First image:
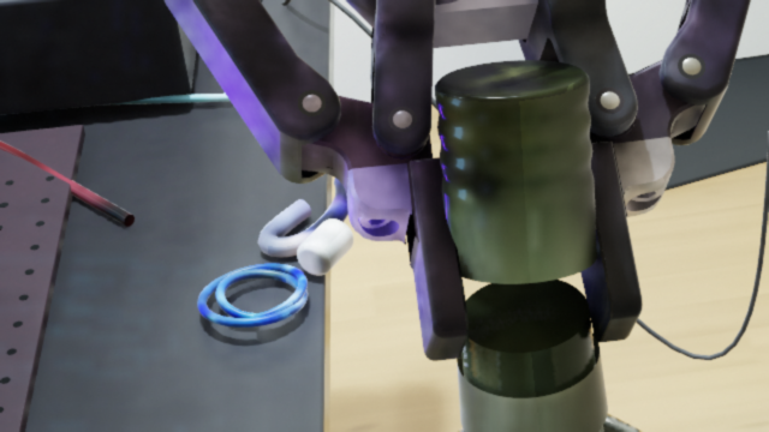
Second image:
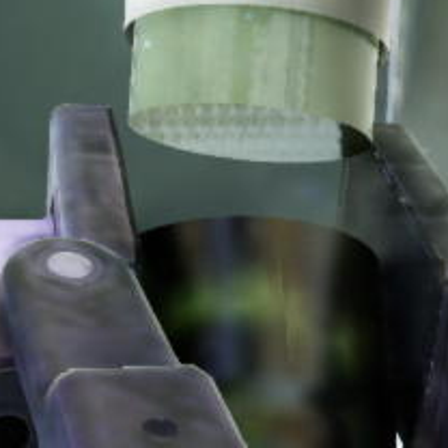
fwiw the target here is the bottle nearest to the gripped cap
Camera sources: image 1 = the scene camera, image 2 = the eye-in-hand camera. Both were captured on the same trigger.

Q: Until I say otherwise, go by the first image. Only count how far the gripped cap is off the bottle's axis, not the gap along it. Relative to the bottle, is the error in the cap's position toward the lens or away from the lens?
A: Toward the lens
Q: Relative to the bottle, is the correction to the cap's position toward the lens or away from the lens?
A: Away from the lens
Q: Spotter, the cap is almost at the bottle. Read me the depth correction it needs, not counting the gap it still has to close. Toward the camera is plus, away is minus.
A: -2.1 mm
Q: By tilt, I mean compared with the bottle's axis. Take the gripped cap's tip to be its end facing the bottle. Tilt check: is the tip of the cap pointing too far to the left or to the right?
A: left
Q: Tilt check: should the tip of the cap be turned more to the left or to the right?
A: right
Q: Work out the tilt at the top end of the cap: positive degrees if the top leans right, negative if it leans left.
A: +2°
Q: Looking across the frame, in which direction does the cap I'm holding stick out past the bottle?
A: To the right.
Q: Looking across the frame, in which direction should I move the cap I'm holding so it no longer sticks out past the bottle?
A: To the left.
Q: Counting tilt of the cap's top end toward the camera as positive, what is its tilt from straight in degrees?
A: -15°
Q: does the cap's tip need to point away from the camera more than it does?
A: yes
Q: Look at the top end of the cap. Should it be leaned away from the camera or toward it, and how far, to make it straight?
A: Toward the camera, 15 degrees
